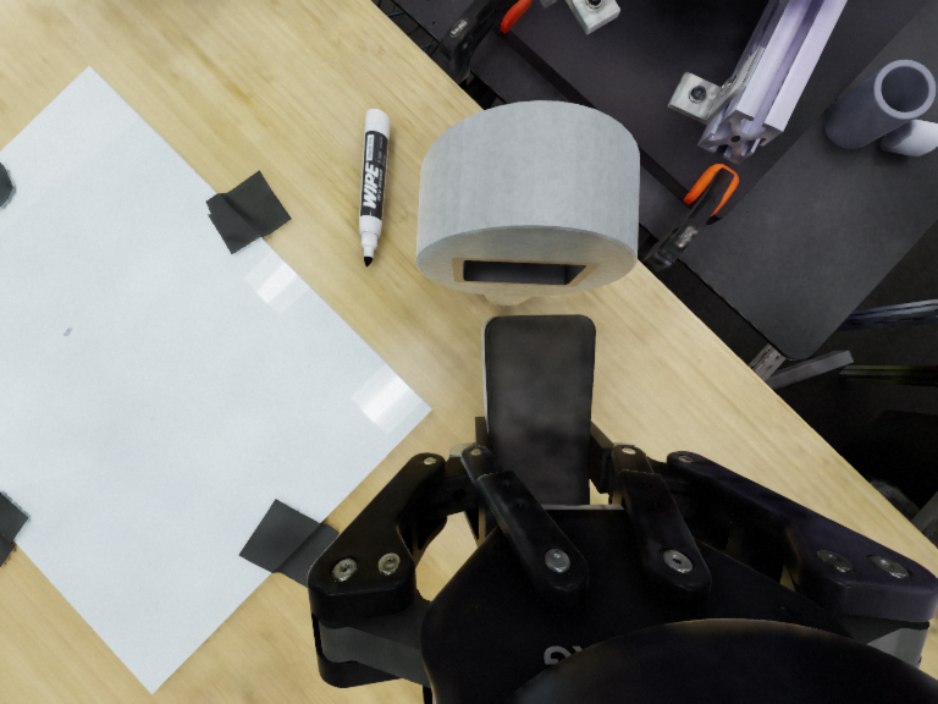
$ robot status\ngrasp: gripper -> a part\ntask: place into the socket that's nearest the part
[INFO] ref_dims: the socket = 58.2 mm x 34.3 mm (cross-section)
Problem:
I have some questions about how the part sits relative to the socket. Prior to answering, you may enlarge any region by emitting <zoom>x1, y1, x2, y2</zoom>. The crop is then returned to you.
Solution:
<zoom>340, 160, 720, 540</zoom>
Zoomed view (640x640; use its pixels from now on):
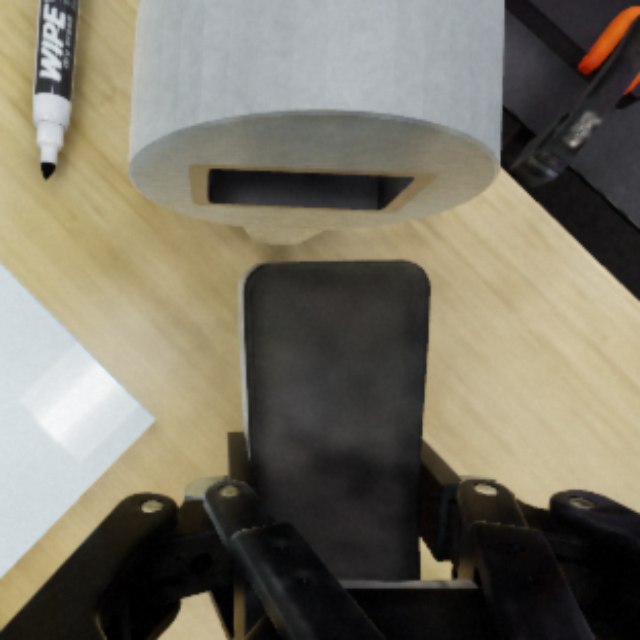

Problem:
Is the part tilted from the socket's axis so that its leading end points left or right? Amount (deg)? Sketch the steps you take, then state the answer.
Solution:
Leading end at [327, 259]
50 mm back along its center line: [326, 424]
If it were straight, that would be at [320, 428]
The difference has a component of 6.6 px right
At about 3.41 px/mm, that's 6.6 / 3.41 = 1.9 mm
Its tail end leans asin(1.9 / 50) = 2° that way, so its leading end points left
=> Left, 2 deg

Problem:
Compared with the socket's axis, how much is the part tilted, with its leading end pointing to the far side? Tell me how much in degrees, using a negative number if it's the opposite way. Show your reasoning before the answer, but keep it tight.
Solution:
If it were straight, the part would be seen about 80° from end-on
It's seen about 88° from end-on
Its tail end leans 88 - 80 = 8° to the far side, so its leading end points to the near side
=> -8

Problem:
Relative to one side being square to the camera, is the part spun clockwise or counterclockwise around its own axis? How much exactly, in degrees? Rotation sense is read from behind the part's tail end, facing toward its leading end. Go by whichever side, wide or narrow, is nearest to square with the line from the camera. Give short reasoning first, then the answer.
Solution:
Across its leading end, its midline runs from [252, 260] to [402, 258]
Square to the camera, that would run from [253, 261] to [406, 257]
So it's rolled about 11° clockwise
=> Clockwise, 11 deg
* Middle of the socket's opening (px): [302, 191]
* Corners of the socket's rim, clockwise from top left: [204, 168], [420, 177], [381, 210], [208, 203]
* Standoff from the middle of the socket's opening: 20.4 mm
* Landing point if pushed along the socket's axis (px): [330, 191]
